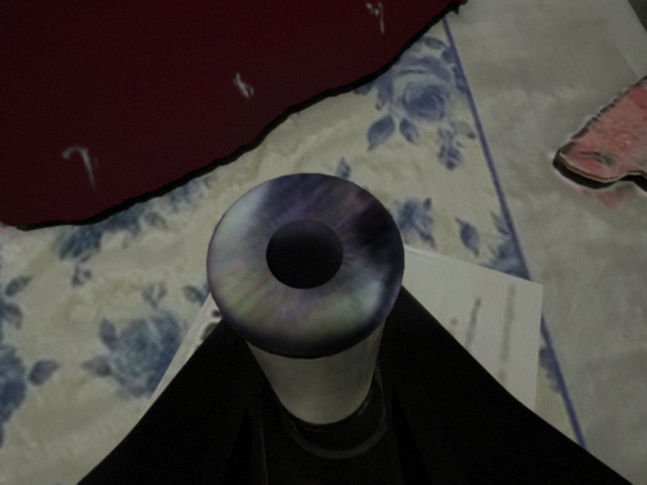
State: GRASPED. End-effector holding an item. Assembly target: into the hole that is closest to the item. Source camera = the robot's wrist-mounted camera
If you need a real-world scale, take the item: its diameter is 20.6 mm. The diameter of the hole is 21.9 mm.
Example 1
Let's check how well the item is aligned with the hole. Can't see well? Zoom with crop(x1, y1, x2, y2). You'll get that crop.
crop(160, 185, 460, 485)
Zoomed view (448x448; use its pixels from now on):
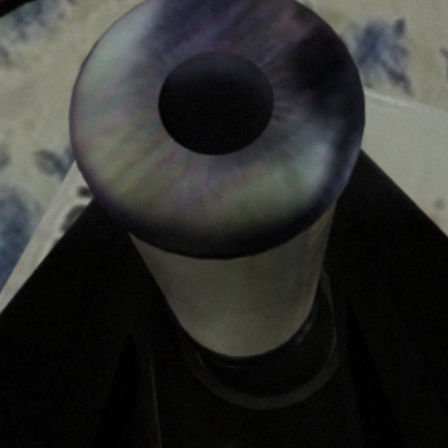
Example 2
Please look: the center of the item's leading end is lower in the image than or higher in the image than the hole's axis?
Higher
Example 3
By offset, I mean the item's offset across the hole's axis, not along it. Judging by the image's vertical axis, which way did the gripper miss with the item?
Up
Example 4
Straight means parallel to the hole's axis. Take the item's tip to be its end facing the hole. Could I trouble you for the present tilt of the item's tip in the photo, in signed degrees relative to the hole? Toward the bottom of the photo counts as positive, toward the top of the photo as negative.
+2°
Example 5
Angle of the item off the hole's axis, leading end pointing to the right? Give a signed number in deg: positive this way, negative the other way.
0
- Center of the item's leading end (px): (243, 288)
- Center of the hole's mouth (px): (263, 314)
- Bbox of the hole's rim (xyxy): [186, 238, 339, 396]
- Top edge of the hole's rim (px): (262, 238)
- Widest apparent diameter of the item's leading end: 154 px
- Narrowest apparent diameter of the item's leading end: 151 px
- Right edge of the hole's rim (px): (340, 313)
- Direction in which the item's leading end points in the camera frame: [0.03, 0.45, 0.89]
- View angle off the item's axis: 12°
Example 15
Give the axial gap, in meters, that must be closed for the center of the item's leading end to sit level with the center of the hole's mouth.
Unclear when looking along the axis: roughly 0.0000 to 0.0130 m. A look from the side would settle it.
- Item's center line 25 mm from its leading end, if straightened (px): (236, 247)
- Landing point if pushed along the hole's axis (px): (245, 298)
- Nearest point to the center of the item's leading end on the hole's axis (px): (262, 305)
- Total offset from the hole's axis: 0.0034 m
